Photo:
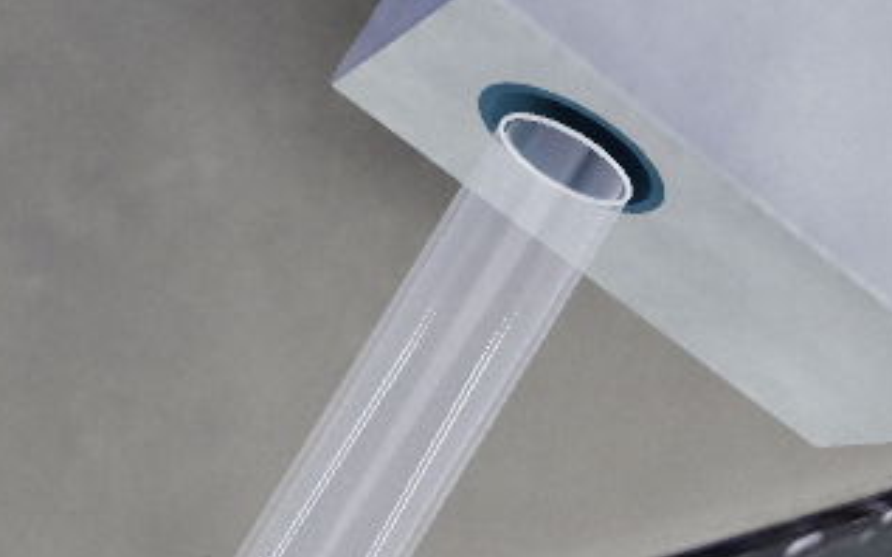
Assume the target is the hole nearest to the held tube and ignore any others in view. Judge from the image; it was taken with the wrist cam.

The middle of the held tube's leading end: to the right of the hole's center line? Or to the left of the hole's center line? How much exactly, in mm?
Right, 0.1 mm

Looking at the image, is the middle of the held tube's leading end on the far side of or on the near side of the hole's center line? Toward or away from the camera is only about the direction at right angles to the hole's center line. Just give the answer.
Near side

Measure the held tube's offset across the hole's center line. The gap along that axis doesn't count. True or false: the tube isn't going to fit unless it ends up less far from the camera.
False

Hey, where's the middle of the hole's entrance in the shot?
[570, 149]

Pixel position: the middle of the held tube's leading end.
[565, 158]

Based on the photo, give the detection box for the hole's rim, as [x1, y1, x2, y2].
[490, 92, 651, 204]

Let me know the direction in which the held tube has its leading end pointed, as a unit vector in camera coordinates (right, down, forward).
[0.52, -0.84, 0.16]

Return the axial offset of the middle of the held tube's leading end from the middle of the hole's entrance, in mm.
2.8 mm

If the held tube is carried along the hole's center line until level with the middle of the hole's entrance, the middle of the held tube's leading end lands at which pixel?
[582, 130]

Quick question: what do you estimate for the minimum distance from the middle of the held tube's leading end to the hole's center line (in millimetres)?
4.7 mm
